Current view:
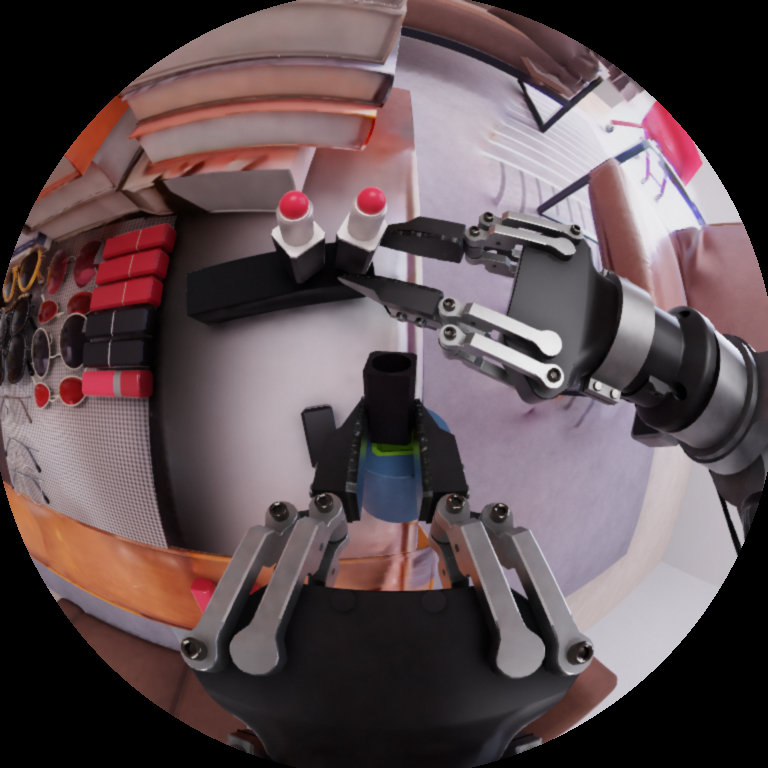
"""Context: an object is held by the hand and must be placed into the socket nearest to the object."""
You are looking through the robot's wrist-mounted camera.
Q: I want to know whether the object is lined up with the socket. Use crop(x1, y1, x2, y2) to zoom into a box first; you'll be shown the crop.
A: crop(340, 320, 510, 490)
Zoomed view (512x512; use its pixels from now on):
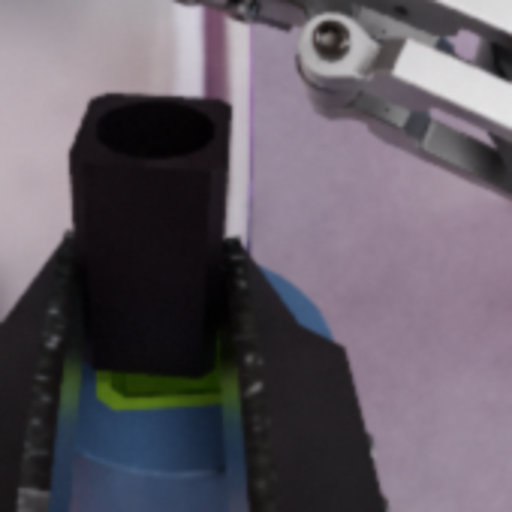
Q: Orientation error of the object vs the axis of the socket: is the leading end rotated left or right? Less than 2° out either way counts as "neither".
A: neither
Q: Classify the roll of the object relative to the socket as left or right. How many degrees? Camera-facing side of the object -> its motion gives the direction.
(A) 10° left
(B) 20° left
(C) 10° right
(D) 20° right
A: A
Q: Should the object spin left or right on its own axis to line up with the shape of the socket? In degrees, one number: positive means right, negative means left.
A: 10
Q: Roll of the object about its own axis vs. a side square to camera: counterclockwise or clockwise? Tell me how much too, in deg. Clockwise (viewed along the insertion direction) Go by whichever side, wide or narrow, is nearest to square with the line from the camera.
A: 6° clockwise
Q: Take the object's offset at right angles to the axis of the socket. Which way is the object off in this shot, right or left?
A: It's off to the left.
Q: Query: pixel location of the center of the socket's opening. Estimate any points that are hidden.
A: (177, 345)
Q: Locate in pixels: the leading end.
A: (153, 338)
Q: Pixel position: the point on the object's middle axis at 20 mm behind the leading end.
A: (154, 239)
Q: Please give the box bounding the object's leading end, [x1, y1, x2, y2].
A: [84, 295, 216, 385]
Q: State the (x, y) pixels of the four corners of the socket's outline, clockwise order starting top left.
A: (108, 304), (235, 297), (254, 390), (111, 399)
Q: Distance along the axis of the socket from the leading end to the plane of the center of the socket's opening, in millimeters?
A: 1.5 mm
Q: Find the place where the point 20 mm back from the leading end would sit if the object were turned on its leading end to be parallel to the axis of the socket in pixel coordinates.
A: (151, 241)
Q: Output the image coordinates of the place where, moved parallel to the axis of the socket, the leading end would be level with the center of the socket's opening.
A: (154, 344)
